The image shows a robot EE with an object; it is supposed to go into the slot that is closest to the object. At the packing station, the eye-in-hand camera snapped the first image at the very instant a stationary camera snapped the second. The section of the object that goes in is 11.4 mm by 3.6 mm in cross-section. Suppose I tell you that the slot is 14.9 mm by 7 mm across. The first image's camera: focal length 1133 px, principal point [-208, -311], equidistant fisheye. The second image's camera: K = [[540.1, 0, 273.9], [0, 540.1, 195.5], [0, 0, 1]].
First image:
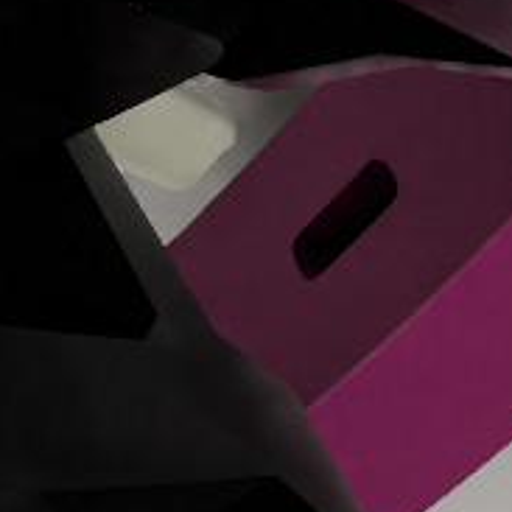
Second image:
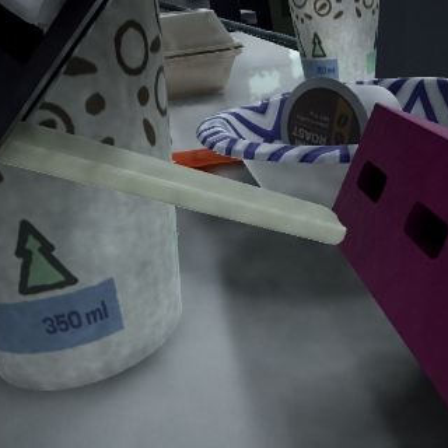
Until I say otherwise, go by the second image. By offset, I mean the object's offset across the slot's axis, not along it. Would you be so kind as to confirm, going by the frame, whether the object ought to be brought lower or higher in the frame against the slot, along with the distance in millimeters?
Higher, 4.1 mm

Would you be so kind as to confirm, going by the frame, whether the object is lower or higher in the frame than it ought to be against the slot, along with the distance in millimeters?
Lower, 4.1 mm

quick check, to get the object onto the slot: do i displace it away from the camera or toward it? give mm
away from the camera, 0.8 mm
